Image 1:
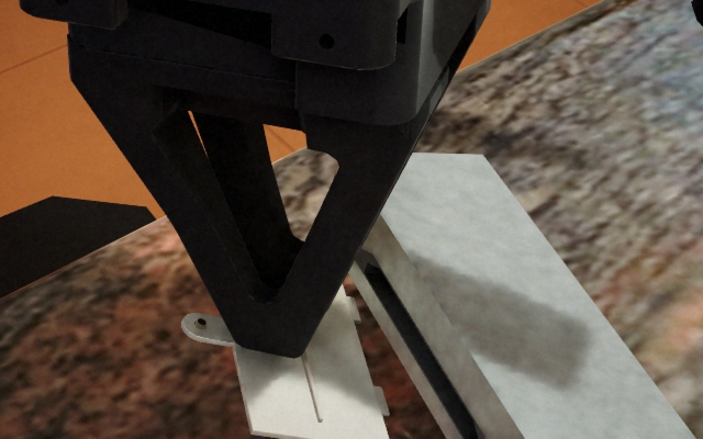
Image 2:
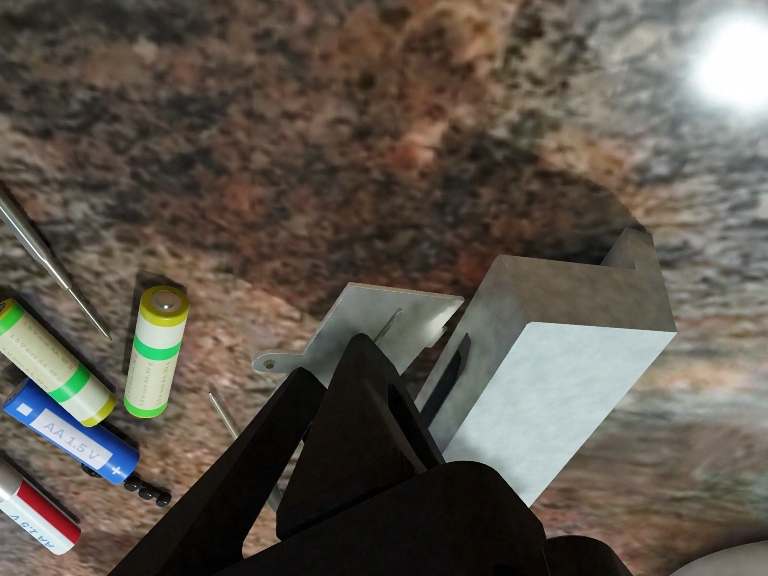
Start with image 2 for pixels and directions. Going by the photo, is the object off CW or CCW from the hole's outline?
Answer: It's off 4° CW.
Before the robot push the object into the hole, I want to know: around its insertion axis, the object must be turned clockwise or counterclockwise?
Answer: Counterclockwise
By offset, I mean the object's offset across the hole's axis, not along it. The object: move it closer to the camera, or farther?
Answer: Farther
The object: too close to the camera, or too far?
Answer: Too close
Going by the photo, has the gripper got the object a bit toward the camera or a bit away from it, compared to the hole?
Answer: A bit toward the camera, 2 mm.
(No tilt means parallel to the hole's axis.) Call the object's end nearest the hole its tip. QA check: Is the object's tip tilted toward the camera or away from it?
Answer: The tip is tilted 10° away from the camera.
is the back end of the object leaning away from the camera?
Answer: no
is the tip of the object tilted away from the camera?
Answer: yes
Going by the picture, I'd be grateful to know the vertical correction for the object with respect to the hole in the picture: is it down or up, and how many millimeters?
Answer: Down, 16 mm
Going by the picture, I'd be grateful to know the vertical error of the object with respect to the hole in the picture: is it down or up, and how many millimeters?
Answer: Up, 16 mm
